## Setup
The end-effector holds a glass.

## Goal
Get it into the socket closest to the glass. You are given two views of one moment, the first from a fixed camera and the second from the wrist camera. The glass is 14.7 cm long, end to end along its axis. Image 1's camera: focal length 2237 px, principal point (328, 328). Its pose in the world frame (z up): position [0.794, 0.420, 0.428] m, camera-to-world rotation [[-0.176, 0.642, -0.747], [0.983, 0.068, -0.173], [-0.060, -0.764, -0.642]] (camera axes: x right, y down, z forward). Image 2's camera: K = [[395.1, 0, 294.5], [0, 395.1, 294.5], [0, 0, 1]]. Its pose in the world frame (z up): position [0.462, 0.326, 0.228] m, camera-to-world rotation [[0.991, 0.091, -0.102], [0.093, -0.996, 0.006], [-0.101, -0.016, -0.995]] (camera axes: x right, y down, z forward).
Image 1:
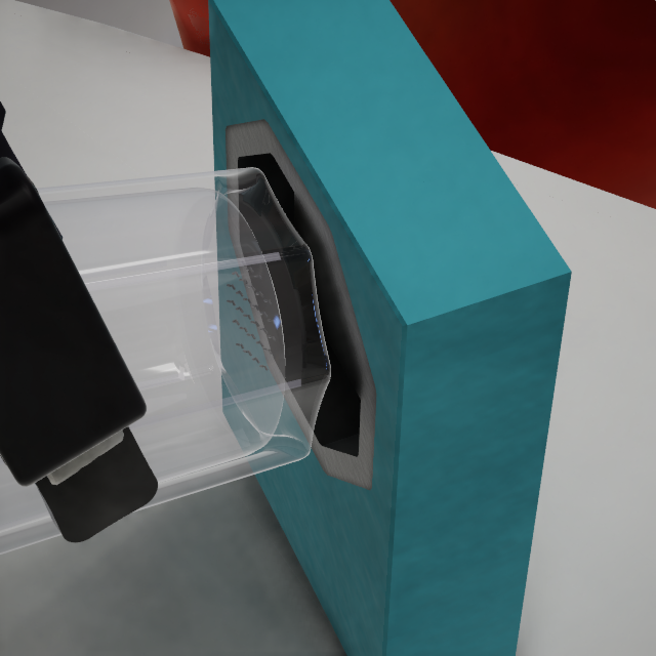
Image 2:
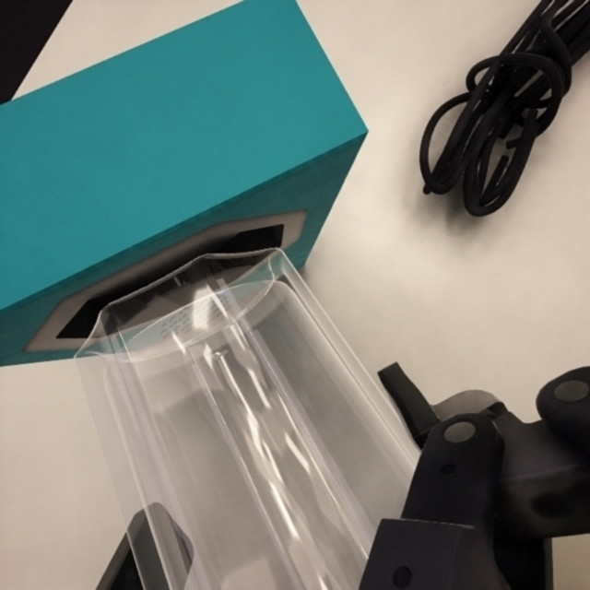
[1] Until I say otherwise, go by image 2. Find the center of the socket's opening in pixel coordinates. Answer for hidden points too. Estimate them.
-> (184, 285)
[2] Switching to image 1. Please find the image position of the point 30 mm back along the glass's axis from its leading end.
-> (139, 337)
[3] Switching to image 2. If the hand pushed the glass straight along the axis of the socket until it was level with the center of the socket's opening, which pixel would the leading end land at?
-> (180, 288)
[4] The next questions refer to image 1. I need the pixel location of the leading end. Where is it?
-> (262, 312)
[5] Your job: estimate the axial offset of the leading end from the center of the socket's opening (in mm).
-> 7.9 mm
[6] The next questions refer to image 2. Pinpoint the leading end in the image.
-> (192, 310)
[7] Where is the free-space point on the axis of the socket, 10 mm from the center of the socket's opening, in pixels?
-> (198, 313)
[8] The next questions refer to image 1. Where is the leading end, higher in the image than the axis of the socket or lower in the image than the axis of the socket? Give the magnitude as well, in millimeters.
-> higher, 0.6 mm
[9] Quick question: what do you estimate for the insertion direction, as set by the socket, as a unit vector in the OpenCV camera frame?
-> [0.92, -0.30, 0.27]
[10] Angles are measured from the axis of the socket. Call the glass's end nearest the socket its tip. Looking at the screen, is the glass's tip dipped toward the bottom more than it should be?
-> Yes
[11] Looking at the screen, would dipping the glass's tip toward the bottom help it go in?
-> No
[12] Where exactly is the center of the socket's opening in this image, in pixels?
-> (296, 304)
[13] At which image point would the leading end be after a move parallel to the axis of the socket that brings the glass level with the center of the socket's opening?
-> (294, 302)
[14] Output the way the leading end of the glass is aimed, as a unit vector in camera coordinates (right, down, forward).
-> [0.89, -0.18, 0.42]
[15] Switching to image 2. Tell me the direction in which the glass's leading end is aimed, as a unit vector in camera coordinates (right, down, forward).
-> [-0.49, -0.84, 0.25]
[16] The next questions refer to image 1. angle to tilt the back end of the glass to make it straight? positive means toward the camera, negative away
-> -9.4°
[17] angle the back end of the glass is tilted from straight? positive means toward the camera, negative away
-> +9.4°
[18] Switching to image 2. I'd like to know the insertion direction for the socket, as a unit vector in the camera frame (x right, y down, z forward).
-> [-0.47, -0.88, 0.06]
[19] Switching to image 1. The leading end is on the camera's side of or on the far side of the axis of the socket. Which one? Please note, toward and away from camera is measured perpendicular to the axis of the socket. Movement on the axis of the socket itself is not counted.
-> far side
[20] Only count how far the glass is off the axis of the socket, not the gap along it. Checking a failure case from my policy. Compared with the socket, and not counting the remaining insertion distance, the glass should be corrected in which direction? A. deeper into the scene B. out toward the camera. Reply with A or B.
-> B
